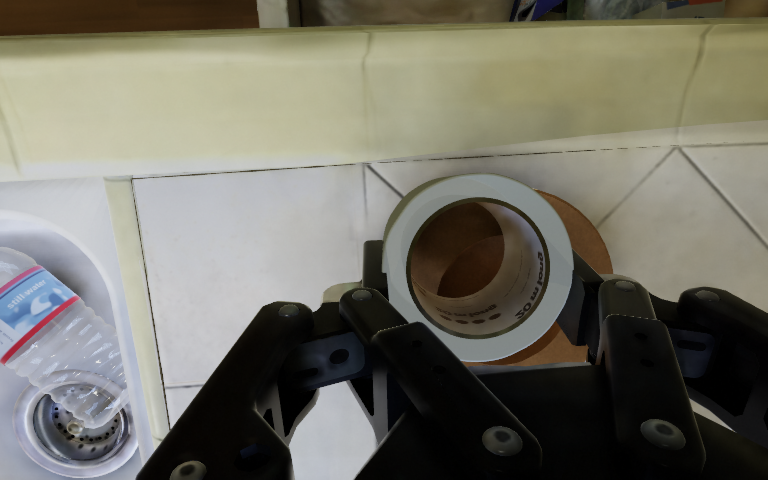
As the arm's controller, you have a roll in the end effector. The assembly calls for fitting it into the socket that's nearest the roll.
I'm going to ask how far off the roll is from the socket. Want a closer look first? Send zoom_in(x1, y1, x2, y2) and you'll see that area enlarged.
zoom_in(250, 50, 680, 480)
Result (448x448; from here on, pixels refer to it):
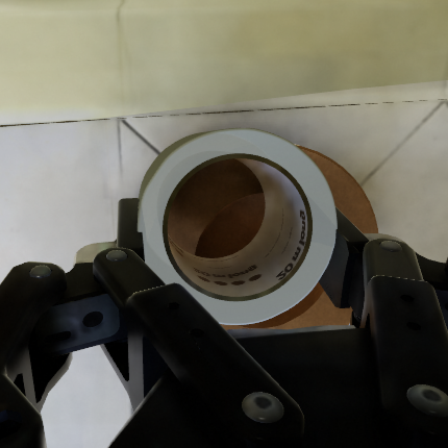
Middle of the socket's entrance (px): (264, 262)
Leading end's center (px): (212, 207)
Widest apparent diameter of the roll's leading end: 151 px
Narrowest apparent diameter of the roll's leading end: 147 px
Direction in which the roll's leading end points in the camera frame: [0.00, -0.11, 0.99]
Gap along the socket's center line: 0.6 cm
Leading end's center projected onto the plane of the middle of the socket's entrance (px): (209, 203)
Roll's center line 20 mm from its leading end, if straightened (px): (225, 221)
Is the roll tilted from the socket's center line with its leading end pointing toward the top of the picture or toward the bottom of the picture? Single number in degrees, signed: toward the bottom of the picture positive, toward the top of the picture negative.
6.6
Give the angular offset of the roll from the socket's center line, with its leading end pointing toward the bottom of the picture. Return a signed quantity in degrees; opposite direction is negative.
6.6
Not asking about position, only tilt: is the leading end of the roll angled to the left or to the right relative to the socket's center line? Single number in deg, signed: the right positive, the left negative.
4.5
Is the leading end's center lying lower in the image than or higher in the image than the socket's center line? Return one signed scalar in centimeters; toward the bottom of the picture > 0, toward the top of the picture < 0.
-2.5
